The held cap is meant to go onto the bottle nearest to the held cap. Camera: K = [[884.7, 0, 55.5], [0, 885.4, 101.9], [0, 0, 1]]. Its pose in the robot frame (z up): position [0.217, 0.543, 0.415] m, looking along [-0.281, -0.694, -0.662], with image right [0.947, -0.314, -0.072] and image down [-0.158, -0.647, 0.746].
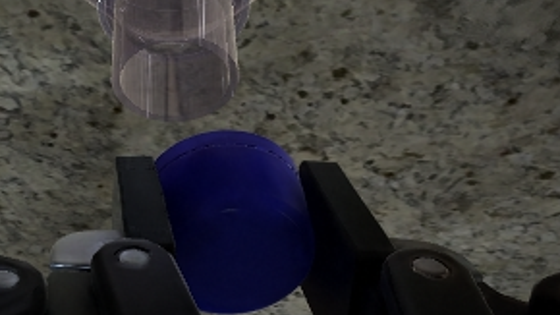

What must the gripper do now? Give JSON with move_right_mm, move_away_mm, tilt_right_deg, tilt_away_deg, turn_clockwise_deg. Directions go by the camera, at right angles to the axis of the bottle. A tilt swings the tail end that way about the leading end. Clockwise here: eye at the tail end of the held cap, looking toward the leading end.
{"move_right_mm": -7.8, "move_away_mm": -10.2, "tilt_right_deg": -5, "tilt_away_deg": 12, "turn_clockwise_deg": 0}
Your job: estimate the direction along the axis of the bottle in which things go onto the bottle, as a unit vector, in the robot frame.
[0.00, 0.00, -1.00]
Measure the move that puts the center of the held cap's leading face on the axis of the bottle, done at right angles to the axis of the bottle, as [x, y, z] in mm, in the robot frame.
[-5.9, 11.4, 0.0]
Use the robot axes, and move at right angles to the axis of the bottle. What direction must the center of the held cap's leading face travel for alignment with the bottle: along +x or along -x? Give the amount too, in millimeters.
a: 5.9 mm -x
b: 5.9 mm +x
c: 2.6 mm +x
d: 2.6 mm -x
a
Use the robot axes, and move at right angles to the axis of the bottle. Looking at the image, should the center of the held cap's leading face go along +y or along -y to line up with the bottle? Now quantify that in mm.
+y, 11.4 mm
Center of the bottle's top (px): (174, 80)
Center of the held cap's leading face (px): (219, 190)
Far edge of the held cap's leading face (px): (222, 246)
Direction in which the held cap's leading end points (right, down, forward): [0.02, -0.59, 0.81]
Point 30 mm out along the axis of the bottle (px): (177, 204)
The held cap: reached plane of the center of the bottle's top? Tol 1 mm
No
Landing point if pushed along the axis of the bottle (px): (215, 113)
